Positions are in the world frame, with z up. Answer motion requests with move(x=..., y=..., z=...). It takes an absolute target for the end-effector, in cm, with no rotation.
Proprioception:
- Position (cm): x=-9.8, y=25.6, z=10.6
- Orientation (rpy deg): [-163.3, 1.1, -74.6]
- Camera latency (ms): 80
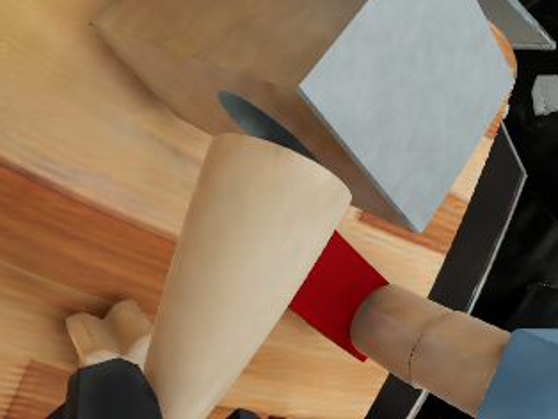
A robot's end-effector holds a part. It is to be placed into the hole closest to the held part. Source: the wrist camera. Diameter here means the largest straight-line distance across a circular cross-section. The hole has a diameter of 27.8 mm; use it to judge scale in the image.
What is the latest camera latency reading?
80 ms
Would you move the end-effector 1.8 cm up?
move(x=-9.8, y=25.6, z=12.4)
